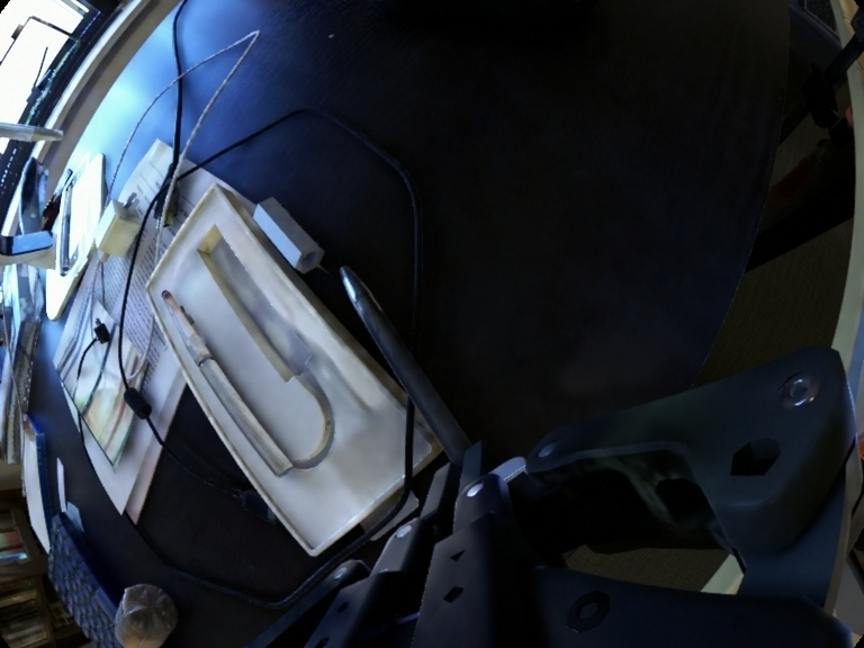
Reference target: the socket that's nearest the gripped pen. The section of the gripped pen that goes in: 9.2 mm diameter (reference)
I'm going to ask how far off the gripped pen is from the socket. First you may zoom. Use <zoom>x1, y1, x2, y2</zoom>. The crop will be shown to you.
<zoom>270, 170, 420, 320</zoom>
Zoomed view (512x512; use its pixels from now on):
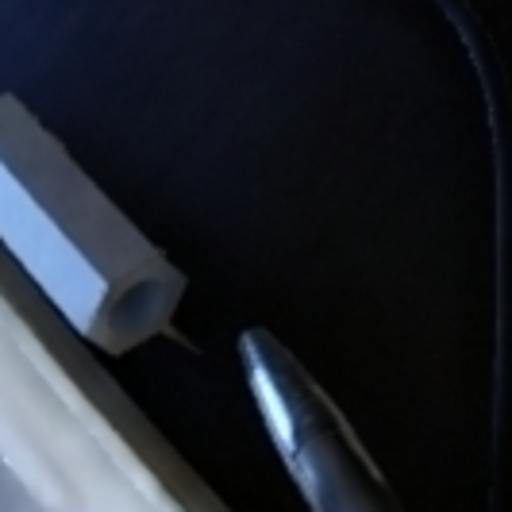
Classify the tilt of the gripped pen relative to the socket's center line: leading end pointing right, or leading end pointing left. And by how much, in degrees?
Right, 10 degrees
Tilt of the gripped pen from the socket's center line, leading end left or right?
Right
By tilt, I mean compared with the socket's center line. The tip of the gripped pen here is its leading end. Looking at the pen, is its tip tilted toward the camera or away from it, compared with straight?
away
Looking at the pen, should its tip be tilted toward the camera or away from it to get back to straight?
toward
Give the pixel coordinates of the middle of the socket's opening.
(137, 307)
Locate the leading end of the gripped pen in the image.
(253, 338)
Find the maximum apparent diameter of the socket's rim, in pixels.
72 px
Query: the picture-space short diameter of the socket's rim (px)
41 px
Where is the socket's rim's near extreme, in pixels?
(123, 292)
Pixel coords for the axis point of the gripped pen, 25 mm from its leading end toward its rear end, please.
(336, 475)
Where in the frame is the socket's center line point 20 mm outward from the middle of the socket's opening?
(222, 400)
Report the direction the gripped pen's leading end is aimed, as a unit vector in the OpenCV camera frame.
[-0.53, -0.74, 0.41]
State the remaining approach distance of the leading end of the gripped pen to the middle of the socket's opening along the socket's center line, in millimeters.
16 mm
